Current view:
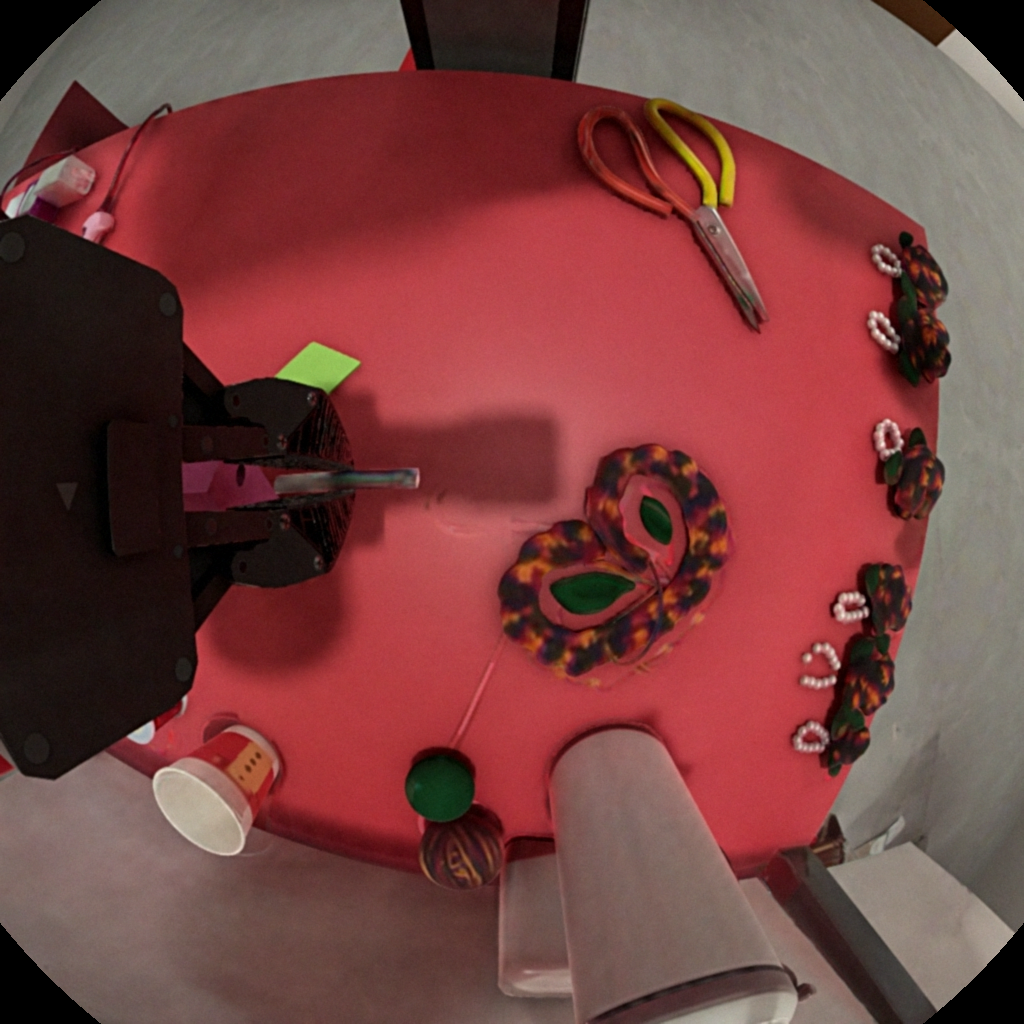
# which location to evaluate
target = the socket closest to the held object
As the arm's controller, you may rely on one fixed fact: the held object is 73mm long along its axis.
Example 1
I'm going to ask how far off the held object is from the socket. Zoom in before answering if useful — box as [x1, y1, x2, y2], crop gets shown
[210, 390, 380, 560]
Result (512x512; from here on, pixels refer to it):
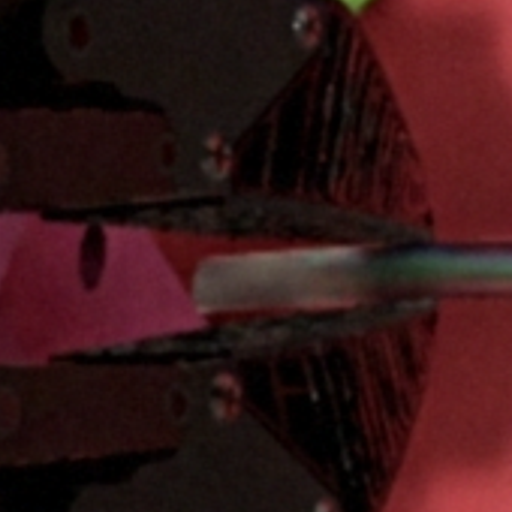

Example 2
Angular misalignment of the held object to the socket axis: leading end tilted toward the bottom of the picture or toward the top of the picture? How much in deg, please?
1 deg down
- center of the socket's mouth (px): (92, 255)
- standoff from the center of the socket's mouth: 23.1 mm
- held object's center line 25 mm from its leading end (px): (333, 277)
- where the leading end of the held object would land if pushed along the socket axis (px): (88, 288)

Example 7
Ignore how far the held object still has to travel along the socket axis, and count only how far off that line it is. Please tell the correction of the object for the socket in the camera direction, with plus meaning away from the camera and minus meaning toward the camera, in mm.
+1.7 mm
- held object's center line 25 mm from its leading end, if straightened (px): (340, 280)
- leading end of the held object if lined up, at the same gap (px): (207, 250)

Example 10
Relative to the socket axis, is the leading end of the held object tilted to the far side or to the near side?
far side

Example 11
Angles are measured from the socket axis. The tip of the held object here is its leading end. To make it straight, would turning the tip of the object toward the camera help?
Yes
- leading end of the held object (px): (203, 284)
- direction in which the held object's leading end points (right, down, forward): [-0.99, 0.02, 0.10]
